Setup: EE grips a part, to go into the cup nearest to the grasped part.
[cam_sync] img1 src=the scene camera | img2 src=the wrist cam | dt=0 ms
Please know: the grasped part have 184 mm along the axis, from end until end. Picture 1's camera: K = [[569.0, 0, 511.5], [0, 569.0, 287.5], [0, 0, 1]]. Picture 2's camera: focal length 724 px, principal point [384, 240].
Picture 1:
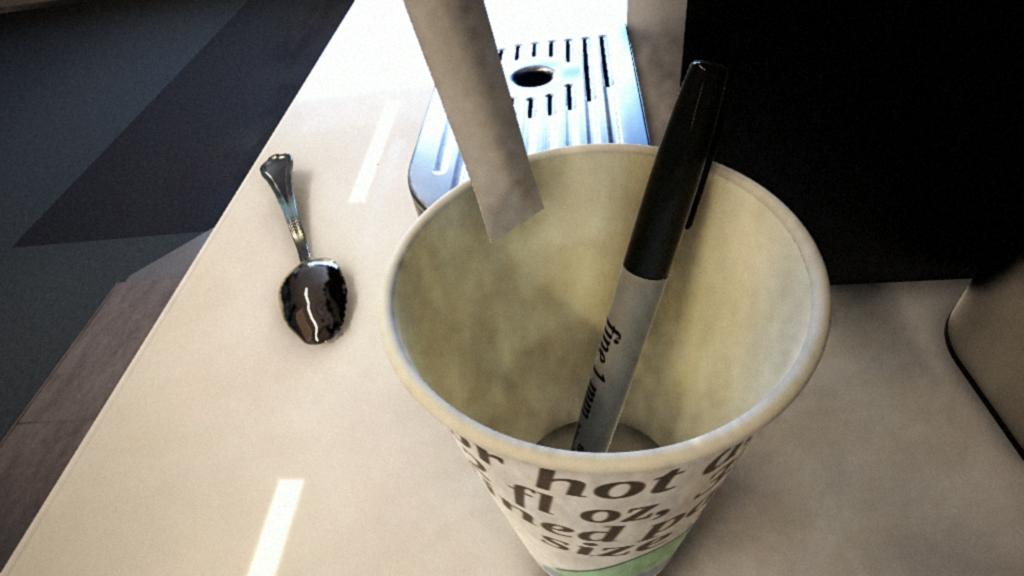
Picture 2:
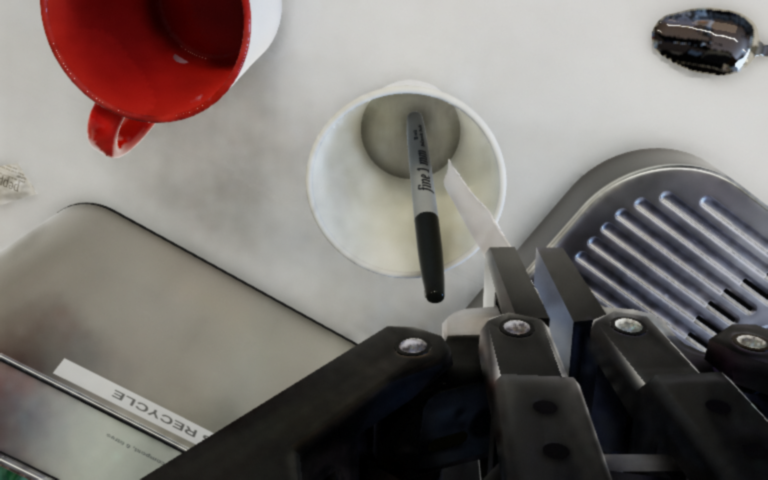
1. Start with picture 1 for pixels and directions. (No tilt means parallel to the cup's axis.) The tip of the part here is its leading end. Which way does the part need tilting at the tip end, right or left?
Left

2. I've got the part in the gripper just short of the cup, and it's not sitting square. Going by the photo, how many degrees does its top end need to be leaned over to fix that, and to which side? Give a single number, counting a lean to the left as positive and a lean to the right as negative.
-7°

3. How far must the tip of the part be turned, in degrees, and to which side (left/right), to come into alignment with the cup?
7 degrees, left

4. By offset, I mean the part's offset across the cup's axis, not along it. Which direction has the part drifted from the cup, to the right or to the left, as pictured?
It has drifted to the left.

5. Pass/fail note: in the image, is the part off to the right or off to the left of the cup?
Off to the left

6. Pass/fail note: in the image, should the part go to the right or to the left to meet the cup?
To the right

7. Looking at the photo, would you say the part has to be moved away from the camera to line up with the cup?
No

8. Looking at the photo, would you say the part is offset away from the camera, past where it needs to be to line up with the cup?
Yes
